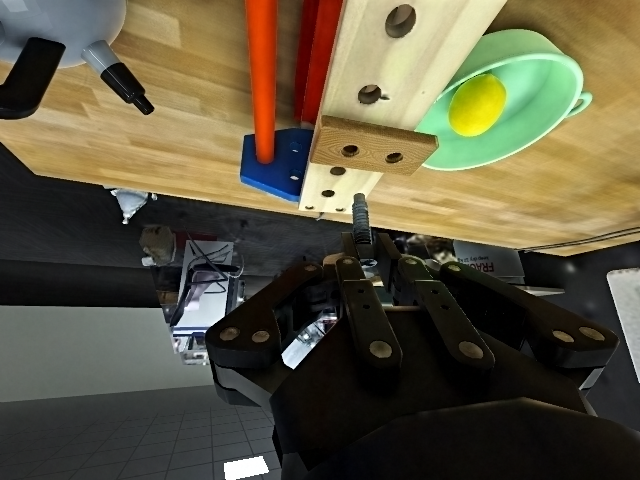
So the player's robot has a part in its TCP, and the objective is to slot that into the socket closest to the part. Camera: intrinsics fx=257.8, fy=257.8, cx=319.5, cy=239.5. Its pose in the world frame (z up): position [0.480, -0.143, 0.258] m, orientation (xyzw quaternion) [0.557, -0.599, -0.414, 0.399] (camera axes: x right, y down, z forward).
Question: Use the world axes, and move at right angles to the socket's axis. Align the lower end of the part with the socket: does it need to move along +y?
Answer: Yes
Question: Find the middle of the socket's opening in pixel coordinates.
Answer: (350, 151)
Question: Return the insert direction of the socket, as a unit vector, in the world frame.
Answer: [0.00, 0.00, -1.00]
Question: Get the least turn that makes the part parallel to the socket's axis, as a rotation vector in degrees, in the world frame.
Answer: [1, -5, 0]
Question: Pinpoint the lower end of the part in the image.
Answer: (359, 195)
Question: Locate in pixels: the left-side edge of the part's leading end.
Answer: (353, 196)
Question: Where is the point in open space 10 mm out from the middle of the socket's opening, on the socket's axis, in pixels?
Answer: (350, 162)
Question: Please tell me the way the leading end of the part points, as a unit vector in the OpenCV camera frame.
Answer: [0.00, -0.91, 0.42]
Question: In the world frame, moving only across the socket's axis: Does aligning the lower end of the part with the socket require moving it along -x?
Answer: No
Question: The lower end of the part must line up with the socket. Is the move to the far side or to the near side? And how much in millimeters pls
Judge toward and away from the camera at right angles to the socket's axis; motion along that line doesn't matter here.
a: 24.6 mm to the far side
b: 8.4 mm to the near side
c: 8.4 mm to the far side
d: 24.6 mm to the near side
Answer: b
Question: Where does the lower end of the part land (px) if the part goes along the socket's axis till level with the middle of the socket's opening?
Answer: (356, 158)
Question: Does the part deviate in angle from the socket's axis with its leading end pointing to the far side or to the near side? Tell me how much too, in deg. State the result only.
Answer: Far side, 5.0°
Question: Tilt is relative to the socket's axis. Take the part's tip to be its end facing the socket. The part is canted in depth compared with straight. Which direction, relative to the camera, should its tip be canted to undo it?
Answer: Toward the camera
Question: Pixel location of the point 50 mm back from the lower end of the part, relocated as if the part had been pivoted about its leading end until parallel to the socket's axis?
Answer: (364, 262)
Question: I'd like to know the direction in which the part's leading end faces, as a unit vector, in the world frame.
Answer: [-0.09, -0.01, -1.00]
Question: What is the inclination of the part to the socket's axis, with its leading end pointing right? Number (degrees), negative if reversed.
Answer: 0.3
